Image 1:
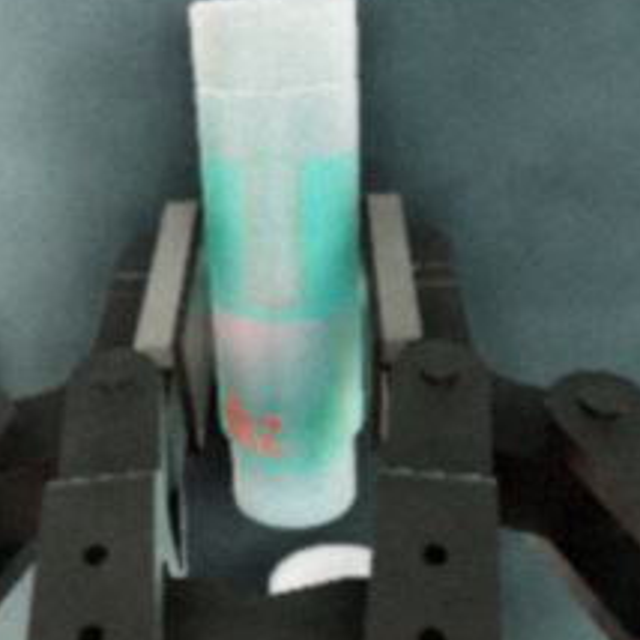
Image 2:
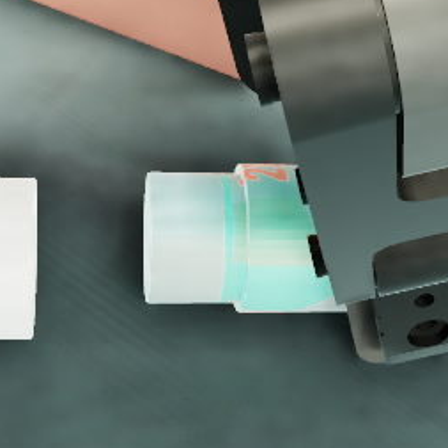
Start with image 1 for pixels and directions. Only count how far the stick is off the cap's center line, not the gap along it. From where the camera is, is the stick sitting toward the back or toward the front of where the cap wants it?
back
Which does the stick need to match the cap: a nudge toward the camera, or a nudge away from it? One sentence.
It needs a nudge toward the camera.
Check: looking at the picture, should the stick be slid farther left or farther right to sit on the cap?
Farther right
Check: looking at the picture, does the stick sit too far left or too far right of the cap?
Too far left
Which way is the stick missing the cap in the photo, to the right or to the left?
It's missing it to the left.
